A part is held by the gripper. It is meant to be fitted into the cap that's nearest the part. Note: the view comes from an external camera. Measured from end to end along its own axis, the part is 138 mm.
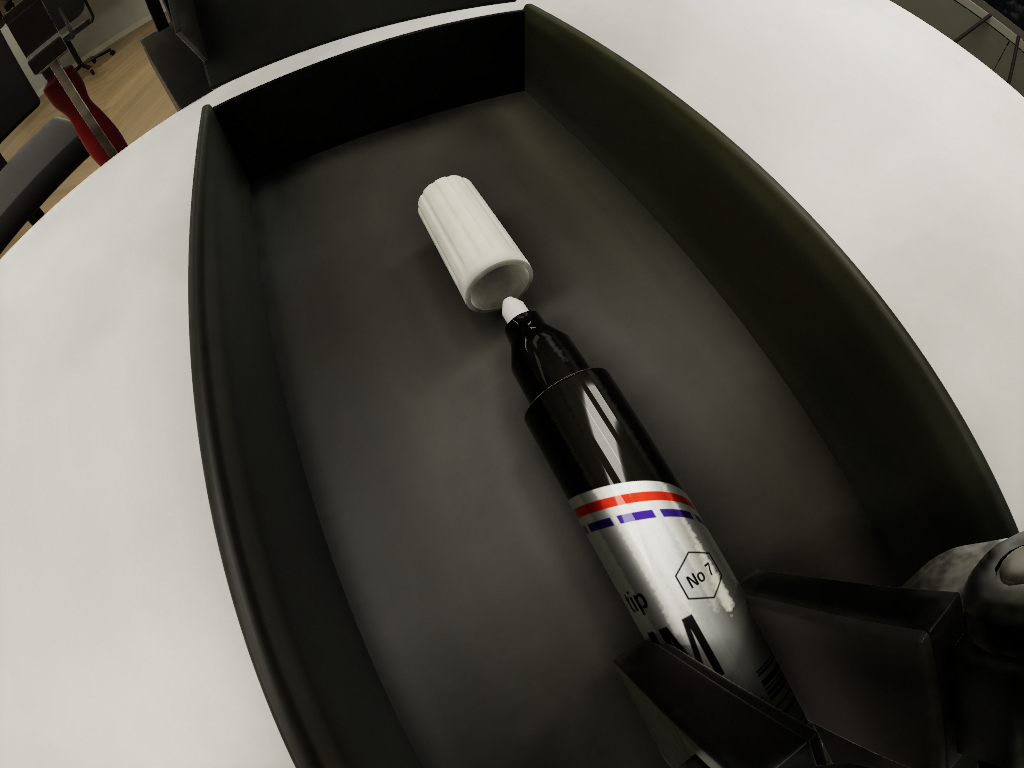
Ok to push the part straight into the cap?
Yes. It's lined up and straight, so slide it straight in.
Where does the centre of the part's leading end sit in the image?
[506, 298]
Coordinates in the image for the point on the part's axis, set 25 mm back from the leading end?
[579, 417]
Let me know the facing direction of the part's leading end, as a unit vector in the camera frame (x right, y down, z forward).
[-0.45, -0.80, 0.41]
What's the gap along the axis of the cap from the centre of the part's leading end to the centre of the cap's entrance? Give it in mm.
3.7 mm
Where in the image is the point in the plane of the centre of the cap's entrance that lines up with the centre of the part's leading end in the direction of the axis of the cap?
[497, 283]
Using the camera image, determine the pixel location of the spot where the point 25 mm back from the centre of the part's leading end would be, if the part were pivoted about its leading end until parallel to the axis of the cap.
[577, 418]
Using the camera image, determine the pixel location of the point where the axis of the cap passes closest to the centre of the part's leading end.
[509, 302]
